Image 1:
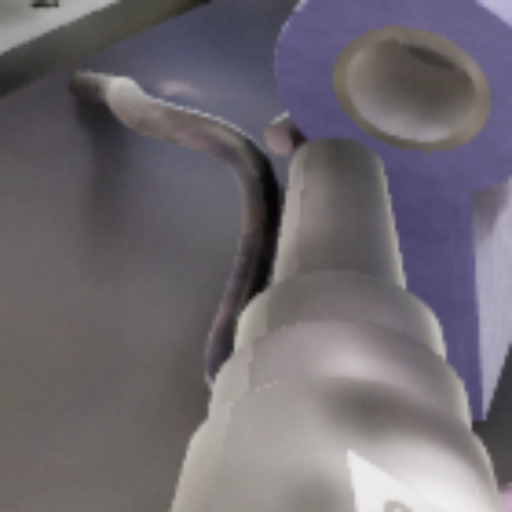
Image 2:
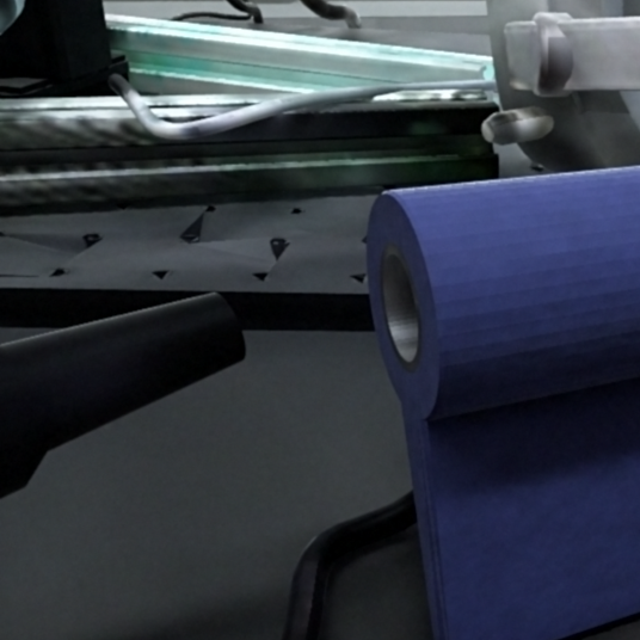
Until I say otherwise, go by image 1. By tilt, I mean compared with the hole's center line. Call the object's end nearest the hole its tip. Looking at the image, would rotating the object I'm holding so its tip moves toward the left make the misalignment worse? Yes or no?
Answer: Yes

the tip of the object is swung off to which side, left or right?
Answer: left

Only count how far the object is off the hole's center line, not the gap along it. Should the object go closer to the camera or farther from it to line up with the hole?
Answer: Closer

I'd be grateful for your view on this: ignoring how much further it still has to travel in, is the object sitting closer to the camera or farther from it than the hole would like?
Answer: farther

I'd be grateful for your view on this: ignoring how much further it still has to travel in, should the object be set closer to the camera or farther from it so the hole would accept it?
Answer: closer

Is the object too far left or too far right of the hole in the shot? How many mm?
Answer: Left, 3 mm

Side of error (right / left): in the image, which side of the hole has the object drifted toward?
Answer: Left

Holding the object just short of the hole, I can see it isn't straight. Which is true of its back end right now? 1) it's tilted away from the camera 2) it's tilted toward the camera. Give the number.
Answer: 1

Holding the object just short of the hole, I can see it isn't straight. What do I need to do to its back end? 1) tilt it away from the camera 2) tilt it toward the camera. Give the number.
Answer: 2

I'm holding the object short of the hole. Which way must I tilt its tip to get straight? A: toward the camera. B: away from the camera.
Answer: B
